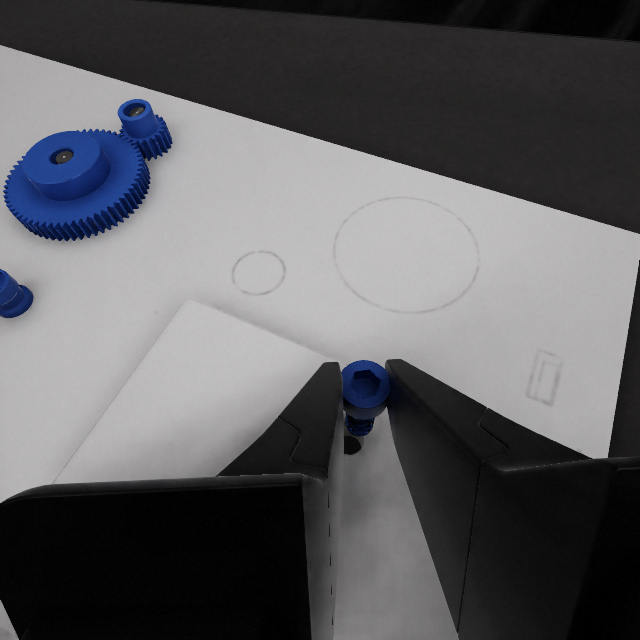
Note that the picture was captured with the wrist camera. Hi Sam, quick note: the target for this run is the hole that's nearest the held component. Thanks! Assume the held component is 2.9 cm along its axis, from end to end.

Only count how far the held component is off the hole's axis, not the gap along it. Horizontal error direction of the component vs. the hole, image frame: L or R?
R
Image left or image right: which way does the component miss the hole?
Image right
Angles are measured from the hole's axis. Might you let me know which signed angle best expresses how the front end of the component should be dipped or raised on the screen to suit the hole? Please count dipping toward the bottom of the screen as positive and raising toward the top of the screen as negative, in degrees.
-4°
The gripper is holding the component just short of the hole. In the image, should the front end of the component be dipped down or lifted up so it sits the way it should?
up
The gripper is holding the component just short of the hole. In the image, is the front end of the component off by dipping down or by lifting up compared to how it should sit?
down
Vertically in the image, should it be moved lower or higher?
Lower
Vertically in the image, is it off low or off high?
High
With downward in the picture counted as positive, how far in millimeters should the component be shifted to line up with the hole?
+3.6 mm
